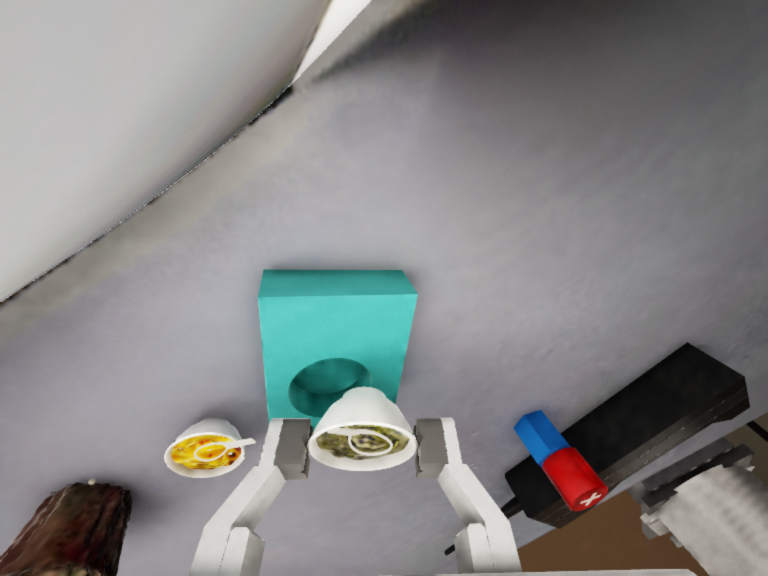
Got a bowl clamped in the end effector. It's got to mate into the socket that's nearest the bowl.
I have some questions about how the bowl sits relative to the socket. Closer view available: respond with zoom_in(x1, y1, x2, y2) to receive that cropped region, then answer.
zoom_in(210, 280, 470, 540)
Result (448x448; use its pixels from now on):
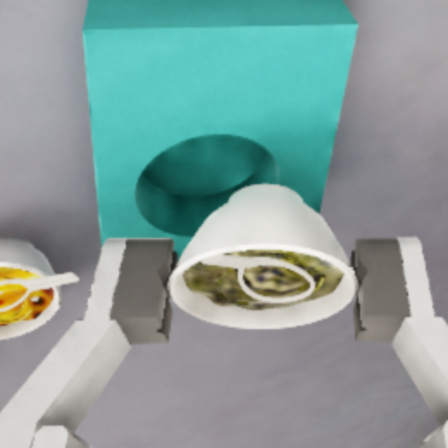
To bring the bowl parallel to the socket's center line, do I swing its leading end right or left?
Left
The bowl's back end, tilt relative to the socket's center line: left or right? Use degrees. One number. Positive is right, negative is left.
-13
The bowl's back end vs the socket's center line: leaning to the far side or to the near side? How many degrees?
8 deg to the far side
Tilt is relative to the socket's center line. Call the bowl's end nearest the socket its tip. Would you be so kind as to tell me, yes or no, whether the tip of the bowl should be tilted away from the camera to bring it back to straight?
Yes
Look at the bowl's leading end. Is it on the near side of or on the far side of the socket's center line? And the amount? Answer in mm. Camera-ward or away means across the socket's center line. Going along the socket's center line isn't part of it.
11 mm to the near side
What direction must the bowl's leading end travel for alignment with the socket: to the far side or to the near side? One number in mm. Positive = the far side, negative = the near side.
+11
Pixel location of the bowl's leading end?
(265, 205)
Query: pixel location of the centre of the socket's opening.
(209, 188)
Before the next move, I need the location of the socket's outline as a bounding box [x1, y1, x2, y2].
[134, 134, 279, 236]
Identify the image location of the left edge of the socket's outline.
(136, 205)
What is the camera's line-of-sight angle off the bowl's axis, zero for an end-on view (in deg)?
59
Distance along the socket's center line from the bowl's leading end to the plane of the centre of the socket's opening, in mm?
20 mm
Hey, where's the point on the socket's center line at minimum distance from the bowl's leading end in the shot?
(216, 245)
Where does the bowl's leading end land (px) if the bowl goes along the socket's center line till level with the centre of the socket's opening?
(253, 151)
